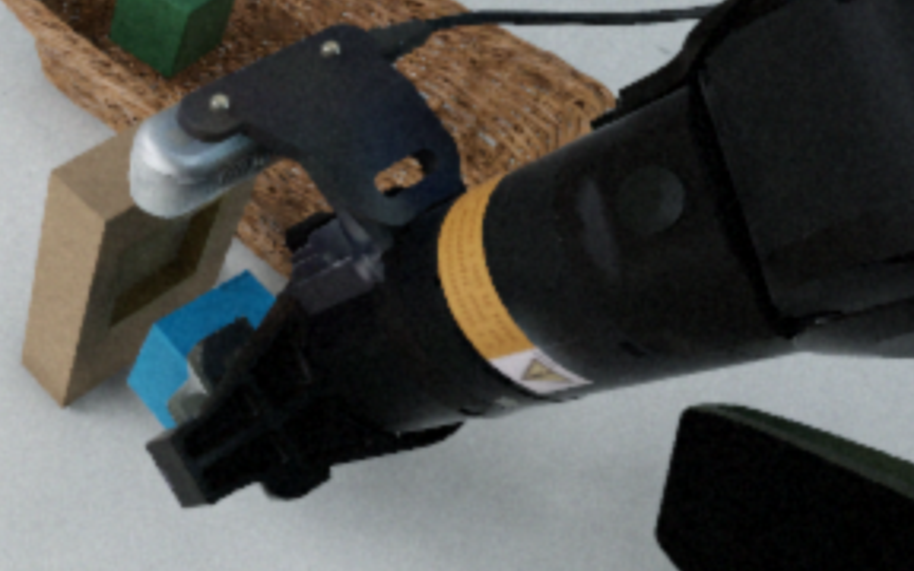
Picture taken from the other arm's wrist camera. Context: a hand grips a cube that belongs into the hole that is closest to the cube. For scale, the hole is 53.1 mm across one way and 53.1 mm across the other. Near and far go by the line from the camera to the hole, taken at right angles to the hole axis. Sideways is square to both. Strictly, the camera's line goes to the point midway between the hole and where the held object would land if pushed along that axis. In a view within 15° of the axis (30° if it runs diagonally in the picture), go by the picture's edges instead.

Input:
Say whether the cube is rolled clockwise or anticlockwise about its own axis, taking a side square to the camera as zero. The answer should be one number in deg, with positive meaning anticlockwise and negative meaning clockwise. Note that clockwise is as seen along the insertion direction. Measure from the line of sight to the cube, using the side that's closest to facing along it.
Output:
-31
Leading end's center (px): [184, 326]
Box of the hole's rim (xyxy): [107, 196, 223, 330]
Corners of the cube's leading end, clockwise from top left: [153, 322], [247, 268], [212, 329], [125, 381]
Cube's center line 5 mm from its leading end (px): [193, 335]
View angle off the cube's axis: 75 deg
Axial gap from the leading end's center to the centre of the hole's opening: 24 mm
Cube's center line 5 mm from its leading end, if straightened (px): [193, 334]
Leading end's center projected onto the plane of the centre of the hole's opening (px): [144, 287]
